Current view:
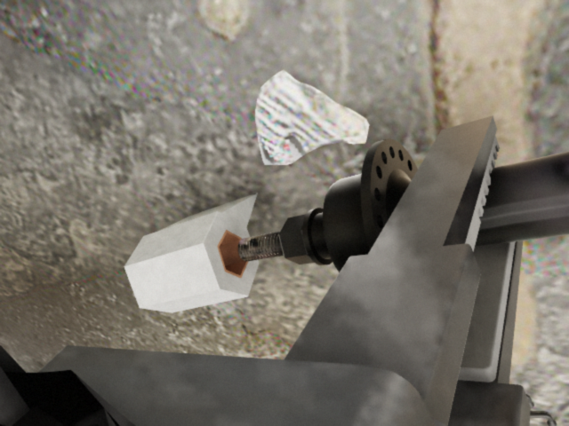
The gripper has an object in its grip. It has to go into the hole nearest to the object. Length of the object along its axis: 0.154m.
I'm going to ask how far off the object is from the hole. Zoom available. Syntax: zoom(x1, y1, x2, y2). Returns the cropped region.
zoom(160, 150, 390, 380)
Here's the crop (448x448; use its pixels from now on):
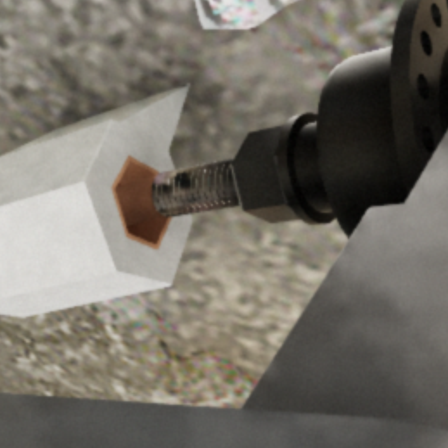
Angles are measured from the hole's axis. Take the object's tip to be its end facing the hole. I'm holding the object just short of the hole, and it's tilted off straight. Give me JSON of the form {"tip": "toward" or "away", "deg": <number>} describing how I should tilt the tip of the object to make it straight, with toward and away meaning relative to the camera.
{"tip": "toward", "deg": 7.0}
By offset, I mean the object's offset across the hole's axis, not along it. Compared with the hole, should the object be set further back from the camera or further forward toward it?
Further back
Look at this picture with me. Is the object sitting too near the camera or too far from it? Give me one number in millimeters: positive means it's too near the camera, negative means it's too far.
+3.1 mm
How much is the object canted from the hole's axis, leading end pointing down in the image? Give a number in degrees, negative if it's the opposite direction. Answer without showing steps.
-4.1
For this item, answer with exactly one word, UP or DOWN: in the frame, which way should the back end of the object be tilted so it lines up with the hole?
UP
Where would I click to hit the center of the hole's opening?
(143, 202)
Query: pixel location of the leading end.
(162, 195)
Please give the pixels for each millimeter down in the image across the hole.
5.8
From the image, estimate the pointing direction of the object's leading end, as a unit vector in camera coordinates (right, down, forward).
[-0.80, 0.18, 0.57]
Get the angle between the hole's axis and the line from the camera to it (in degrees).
54.8°
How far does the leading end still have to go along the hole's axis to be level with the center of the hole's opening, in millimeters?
6.4 mm
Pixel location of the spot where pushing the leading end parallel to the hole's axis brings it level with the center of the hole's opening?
(132, 203)
